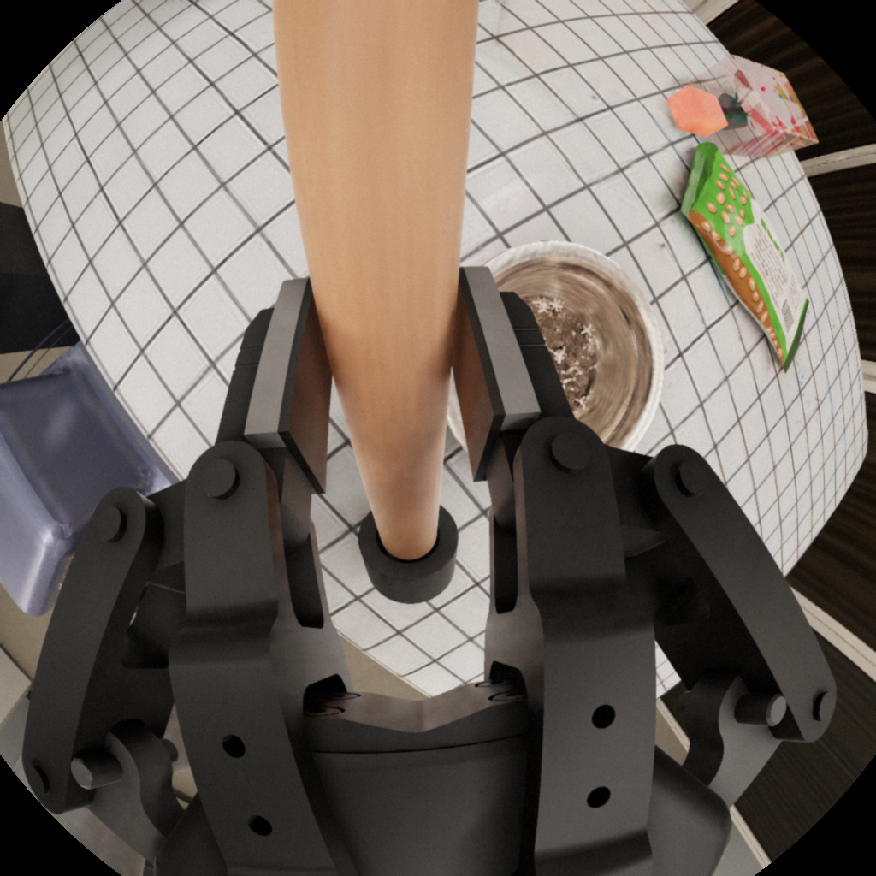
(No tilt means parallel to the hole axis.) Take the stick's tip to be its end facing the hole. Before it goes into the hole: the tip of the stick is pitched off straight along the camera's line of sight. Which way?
Away from the lens
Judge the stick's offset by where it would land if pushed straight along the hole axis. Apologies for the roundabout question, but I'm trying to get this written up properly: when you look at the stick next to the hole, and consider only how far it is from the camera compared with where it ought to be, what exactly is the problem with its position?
It's too close to the camera
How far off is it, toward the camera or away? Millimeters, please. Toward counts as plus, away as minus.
+2.2 mm
